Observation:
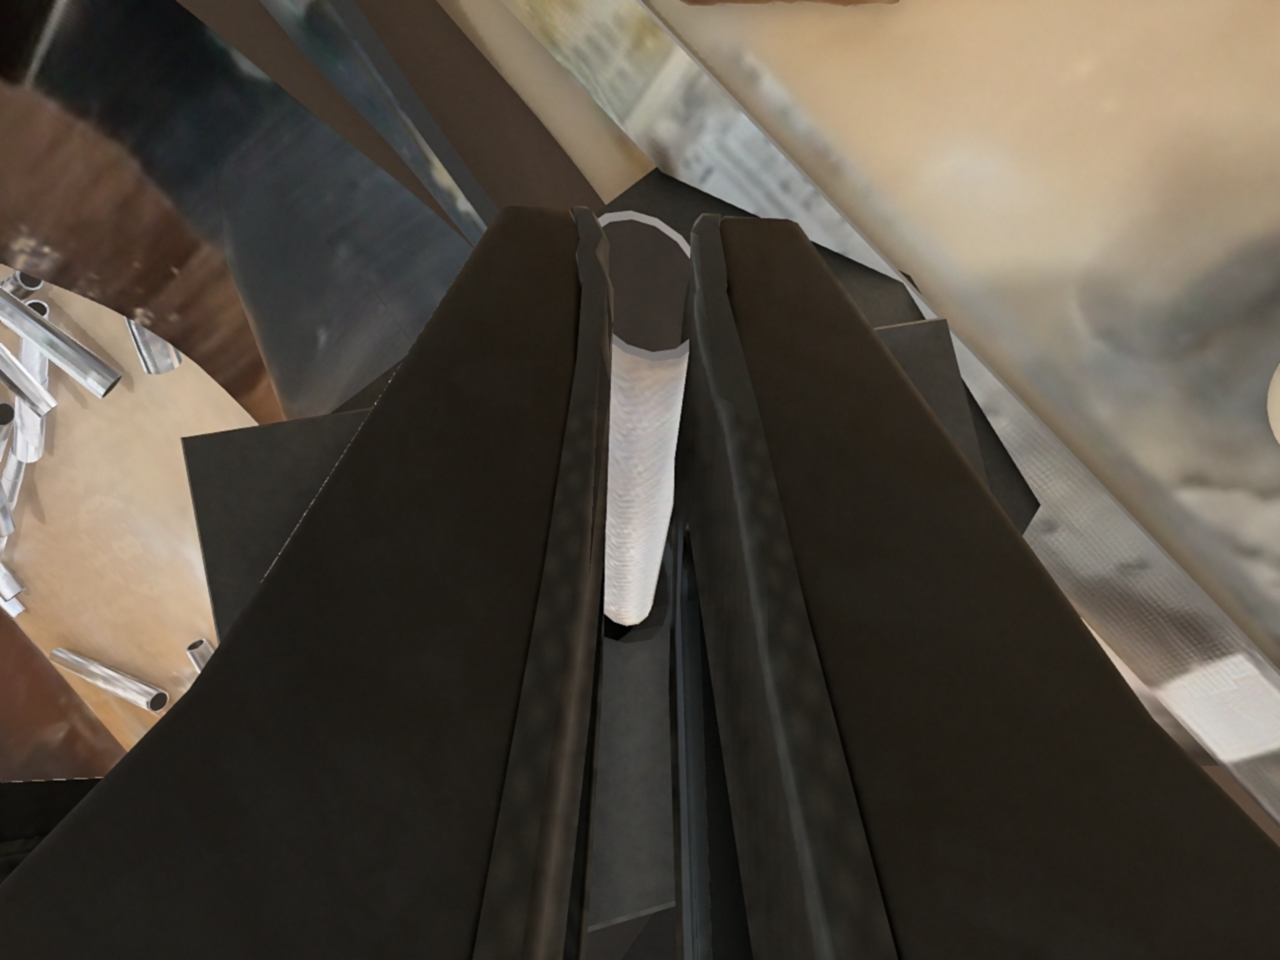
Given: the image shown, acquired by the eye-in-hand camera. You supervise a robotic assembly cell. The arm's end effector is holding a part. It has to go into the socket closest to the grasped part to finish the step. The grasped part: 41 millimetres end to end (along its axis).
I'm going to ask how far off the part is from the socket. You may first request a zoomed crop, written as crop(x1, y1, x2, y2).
crop(430, 300, 920, 790)
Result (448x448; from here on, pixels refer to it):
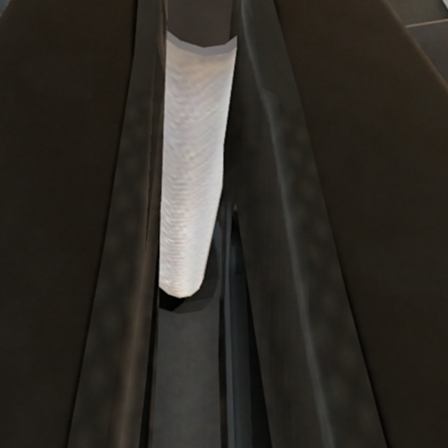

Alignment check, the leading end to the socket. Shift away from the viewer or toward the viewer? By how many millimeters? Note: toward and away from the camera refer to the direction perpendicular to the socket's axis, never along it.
1.3 mm away

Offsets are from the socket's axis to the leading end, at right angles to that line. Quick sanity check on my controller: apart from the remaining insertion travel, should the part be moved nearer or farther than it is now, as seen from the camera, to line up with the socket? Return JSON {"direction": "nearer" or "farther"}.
{"direction": "farther"}

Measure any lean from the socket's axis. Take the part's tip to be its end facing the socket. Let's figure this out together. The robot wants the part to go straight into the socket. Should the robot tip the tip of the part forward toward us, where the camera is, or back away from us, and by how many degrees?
Forward toward us, 7 degrees.

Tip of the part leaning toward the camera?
No

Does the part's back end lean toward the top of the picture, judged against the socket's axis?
yes

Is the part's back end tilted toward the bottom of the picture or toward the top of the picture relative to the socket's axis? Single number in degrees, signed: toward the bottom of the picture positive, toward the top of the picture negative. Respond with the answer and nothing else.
-19

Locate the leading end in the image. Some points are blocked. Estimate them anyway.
x=175, y=262

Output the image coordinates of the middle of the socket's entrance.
x=175, y=241

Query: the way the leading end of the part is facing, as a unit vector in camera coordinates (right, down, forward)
[-0.04, 0.42, 0.91]

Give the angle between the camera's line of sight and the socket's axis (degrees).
16

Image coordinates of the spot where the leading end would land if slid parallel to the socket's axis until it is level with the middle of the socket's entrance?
x=168, y=264
